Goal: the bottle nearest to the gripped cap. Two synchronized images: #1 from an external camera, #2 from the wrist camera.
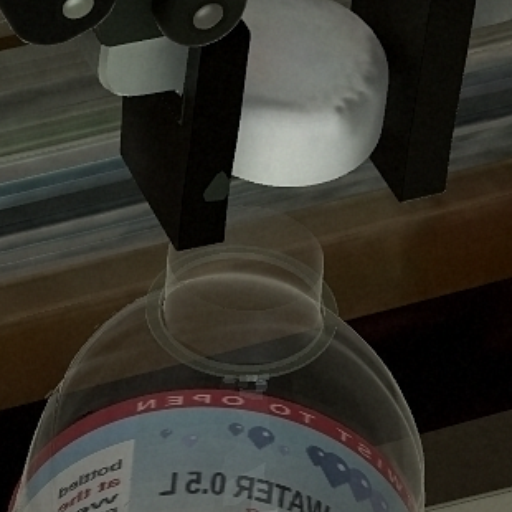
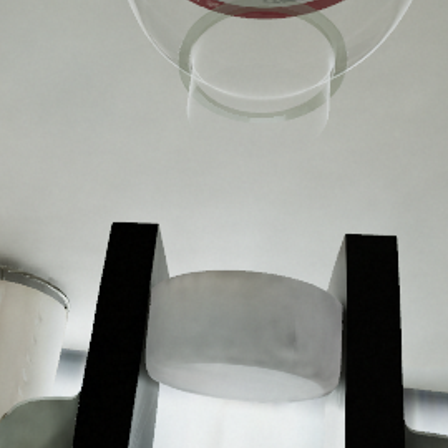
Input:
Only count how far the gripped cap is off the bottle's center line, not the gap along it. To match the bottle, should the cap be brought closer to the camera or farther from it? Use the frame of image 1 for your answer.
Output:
Farther
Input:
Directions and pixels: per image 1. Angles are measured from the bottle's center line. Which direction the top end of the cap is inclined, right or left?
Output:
It is inclined to the right.
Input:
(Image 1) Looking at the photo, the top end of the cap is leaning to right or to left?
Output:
right
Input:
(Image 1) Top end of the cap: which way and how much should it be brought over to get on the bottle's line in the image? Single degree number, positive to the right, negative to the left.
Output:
-3°
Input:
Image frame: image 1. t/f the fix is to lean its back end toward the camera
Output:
false
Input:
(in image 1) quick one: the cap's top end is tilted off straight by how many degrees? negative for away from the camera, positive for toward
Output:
+5°
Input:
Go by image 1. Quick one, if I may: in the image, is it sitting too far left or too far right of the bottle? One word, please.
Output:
right
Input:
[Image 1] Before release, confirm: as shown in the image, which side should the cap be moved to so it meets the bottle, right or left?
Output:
Left
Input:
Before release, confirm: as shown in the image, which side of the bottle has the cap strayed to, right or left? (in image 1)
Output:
Right
